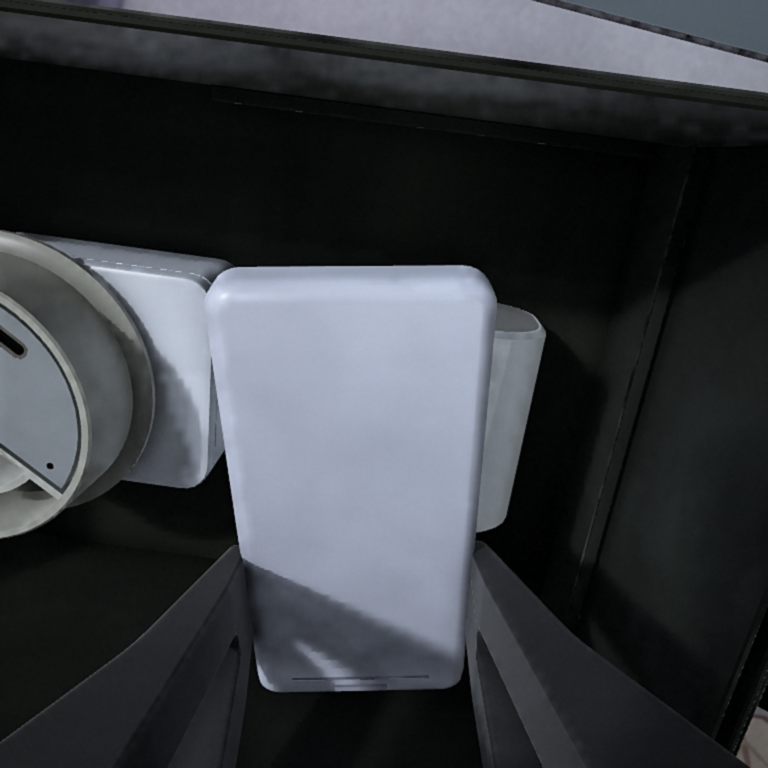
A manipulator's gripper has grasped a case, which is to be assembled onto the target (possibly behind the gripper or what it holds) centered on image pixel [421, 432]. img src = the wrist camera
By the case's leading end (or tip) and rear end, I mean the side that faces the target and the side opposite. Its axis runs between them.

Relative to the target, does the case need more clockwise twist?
Yes.
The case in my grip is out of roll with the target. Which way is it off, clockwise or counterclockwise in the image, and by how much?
Counterclockwise, by 7°.
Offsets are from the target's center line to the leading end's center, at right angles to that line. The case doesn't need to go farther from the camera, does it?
No, it doesn't.
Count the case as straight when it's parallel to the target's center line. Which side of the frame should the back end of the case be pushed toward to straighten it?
Left
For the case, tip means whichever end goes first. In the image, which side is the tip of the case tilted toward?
Left
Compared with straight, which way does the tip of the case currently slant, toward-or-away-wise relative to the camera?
Toward the camera
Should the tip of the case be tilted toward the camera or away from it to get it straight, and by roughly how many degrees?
Away from the camera, 9°
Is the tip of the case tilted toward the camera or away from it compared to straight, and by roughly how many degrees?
Toward the camera, 9°
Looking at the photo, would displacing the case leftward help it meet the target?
No
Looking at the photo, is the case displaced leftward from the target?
Yes
